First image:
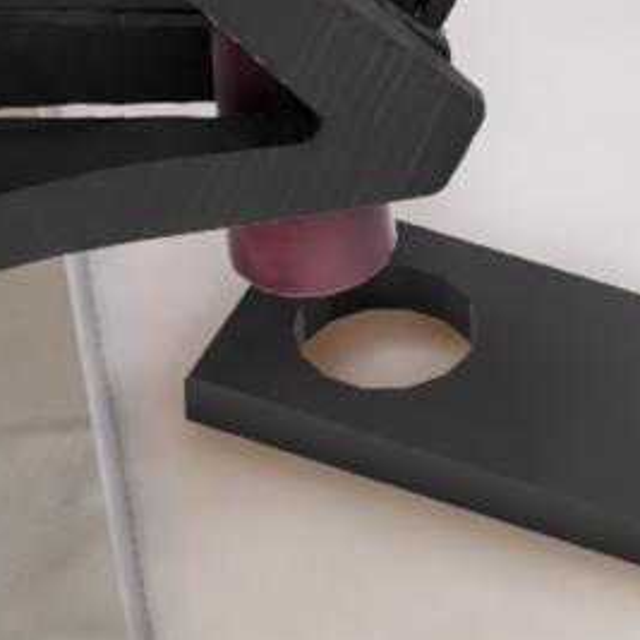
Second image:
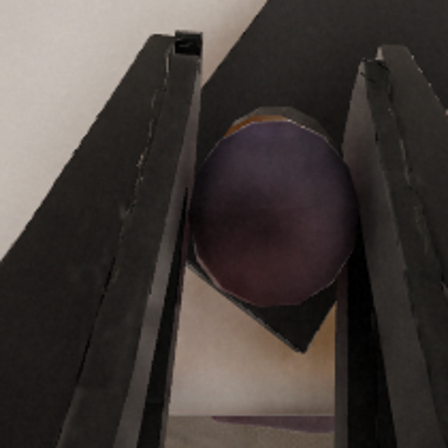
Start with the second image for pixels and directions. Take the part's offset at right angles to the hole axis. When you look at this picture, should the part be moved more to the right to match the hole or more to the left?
right
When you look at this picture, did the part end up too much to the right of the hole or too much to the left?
left
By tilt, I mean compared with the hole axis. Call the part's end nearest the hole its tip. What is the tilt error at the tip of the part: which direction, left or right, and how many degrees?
Right, 8°
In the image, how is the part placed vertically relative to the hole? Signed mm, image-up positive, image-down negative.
-6.5 mm
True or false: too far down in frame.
True
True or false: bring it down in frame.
False
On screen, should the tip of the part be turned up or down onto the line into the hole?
down
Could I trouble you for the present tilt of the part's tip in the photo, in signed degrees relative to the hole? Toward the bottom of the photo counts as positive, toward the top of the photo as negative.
-2°
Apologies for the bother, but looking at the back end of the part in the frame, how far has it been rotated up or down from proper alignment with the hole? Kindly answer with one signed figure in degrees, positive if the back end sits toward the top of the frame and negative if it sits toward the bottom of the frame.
-2°
